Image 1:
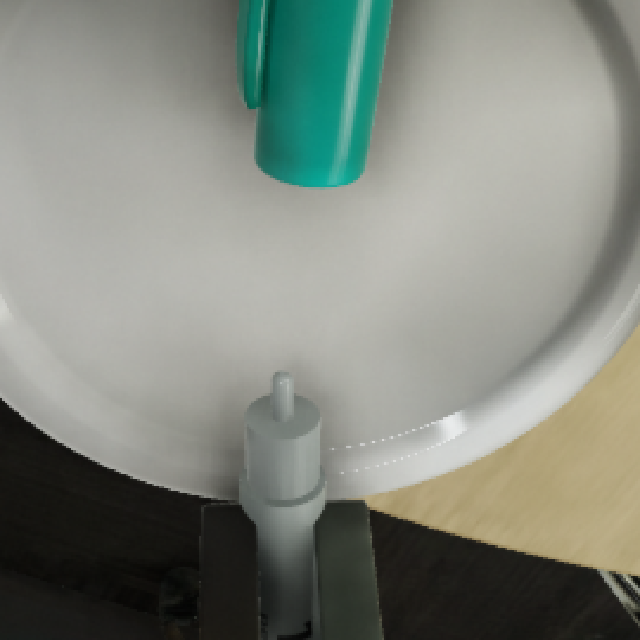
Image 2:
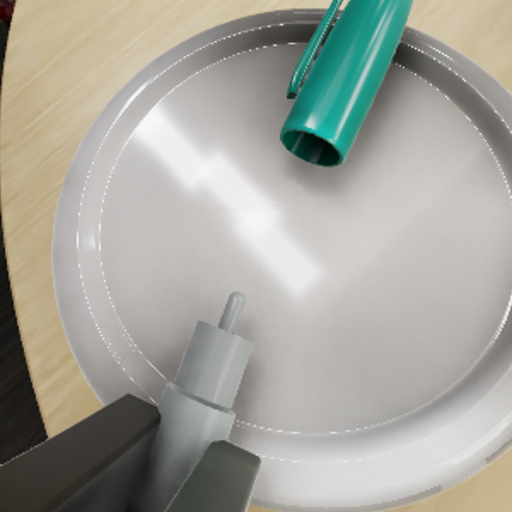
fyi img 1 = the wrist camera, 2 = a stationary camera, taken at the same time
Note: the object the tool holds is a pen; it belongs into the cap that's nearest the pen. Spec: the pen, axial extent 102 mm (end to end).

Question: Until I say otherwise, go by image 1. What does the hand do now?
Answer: Tilt the pen's back end 6 degrees left, pivoting on its leading end. Then slide it straight in.
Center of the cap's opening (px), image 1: [308, 163]
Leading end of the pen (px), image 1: [282, 372]
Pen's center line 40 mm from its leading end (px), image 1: [284, 606]
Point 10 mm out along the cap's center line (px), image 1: [299, 243]
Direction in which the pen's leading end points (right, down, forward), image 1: [-0.01, -0.87, -0.50]
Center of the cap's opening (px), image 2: [310, 148]
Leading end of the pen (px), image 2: [240, 291]
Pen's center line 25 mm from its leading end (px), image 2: [179, 455]
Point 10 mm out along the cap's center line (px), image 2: [287, 196]
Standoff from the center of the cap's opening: 28.2 mm
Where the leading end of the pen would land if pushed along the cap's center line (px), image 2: [309, 148]
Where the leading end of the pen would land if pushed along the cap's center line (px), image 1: [307, 163]

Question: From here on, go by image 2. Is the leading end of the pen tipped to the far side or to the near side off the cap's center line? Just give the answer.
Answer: Far side
